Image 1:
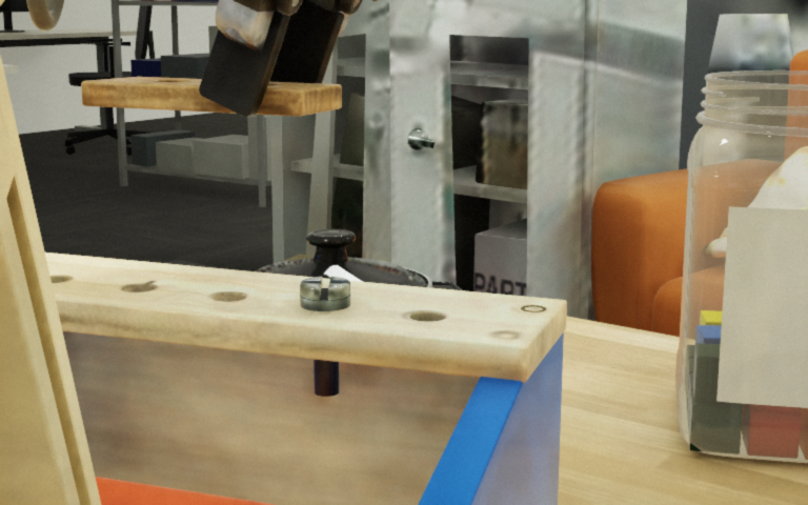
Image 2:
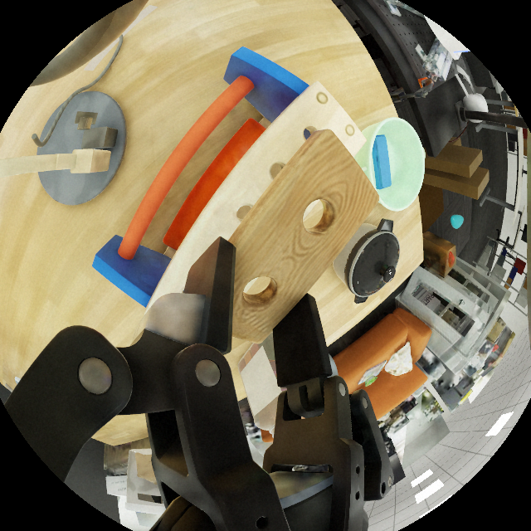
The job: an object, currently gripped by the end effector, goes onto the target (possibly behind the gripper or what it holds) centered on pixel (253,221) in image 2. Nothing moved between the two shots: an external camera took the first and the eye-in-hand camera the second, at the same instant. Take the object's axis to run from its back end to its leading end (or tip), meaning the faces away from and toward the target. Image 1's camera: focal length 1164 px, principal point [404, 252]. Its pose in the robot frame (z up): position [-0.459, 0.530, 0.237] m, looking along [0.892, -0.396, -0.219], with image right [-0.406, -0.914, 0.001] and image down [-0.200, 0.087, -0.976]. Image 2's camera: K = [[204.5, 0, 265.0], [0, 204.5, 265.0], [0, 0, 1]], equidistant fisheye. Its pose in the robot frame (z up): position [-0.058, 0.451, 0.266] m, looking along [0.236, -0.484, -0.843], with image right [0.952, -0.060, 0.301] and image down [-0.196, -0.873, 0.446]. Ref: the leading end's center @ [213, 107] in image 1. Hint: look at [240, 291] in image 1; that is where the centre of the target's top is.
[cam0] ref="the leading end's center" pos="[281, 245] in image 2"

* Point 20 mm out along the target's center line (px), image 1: [239, 241]
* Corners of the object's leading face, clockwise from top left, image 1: [79, 106], [137, 99], [343, 108], [300, 116]
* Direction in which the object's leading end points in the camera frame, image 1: [-0.02, 0.98, 0.20]
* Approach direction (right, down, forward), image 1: [0.00, 0.98, 0.22]
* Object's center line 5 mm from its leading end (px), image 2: [286, 250]
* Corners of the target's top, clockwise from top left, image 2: [317, 79], [367, 140], [207, 342], [142, 317]
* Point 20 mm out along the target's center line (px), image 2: [261, 228]
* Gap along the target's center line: 73.6 mm
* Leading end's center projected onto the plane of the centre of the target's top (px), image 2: [244, 209]
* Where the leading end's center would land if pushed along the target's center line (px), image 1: [219, 297]
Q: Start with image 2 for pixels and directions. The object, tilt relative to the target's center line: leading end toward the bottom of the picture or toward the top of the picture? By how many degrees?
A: Up, 1°
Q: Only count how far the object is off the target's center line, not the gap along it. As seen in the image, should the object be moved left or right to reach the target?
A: Right
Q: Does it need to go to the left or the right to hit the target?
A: right
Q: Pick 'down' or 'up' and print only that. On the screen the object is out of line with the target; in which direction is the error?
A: up
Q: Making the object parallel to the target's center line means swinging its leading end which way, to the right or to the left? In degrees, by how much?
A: Right, 1°
